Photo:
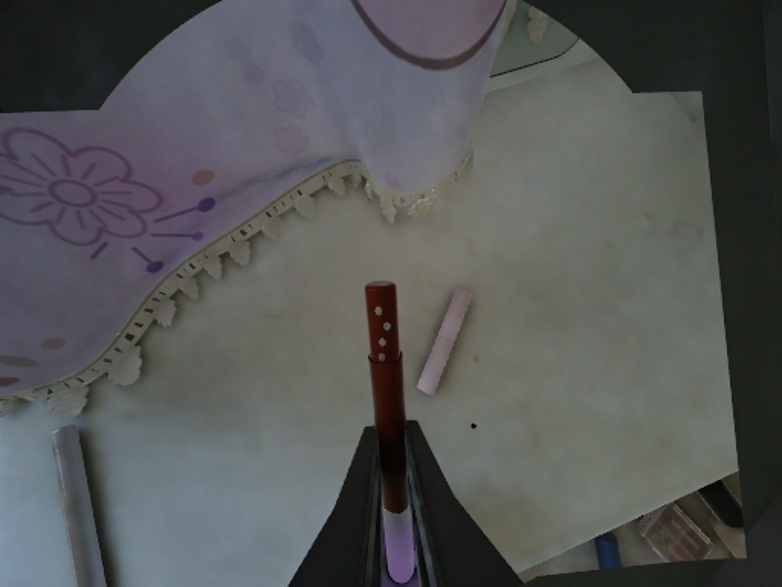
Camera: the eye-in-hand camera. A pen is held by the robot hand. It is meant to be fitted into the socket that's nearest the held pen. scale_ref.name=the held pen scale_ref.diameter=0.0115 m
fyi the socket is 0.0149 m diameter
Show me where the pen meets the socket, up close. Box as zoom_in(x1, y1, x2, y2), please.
zoom_in(320, 427, 480, 587)
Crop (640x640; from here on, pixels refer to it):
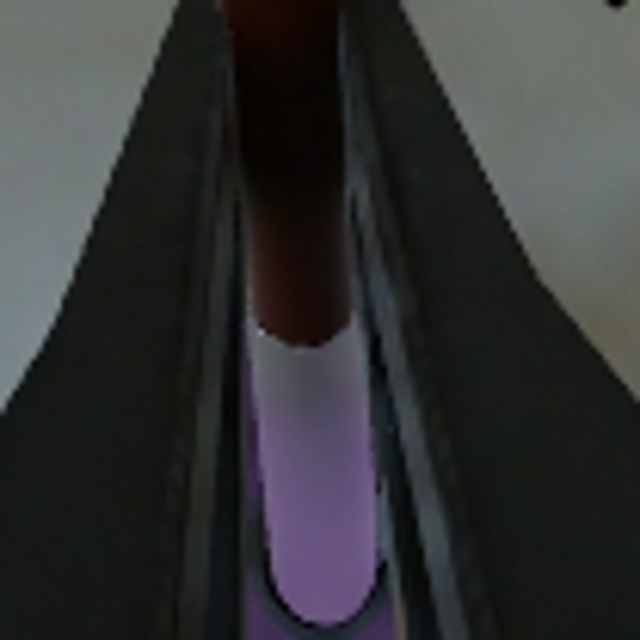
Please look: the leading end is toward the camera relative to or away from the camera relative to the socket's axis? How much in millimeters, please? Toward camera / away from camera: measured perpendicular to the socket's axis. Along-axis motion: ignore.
3 mm toward
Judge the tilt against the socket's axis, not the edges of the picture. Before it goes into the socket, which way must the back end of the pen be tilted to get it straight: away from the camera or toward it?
The back end must be tilted 4° toward the camera.
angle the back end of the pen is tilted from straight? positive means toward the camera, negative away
-4°
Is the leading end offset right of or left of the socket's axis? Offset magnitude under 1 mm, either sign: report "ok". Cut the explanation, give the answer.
ok
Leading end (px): (324, 557)
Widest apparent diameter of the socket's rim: 174 px
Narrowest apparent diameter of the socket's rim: 131 px
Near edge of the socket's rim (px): (331, 629)
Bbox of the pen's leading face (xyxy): [271, 492, 376, 628]
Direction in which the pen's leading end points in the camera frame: [0.06, 0.96, 0.28]
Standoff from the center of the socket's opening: 3 mm
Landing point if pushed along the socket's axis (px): (325, 573)
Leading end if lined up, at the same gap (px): (320, 521)
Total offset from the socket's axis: 3 mm
